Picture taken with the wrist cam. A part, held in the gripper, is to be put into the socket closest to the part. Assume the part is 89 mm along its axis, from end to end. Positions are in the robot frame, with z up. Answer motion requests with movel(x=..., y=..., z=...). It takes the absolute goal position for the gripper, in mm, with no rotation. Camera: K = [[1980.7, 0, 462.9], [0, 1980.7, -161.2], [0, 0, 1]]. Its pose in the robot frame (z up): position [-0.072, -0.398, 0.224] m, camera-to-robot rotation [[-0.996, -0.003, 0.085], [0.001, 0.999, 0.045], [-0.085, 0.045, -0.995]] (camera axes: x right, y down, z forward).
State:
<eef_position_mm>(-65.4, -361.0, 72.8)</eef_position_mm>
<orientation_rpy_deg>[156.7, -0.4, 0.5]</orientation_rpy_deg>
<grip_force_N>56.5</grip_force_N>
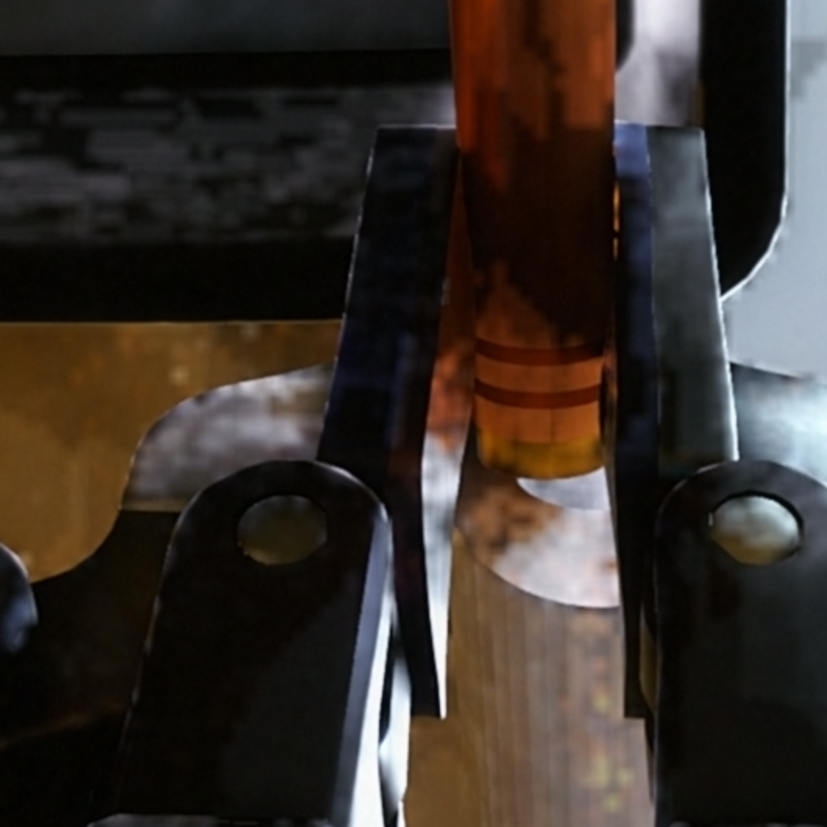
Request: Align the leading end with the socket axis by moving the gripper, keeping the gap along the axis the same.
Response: movel(x=-69.7, y=-361.2, z=72.5)

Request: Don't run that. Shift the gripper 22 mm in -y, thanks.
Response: movel(x=-65.4, y=-383.0, z=72.8)
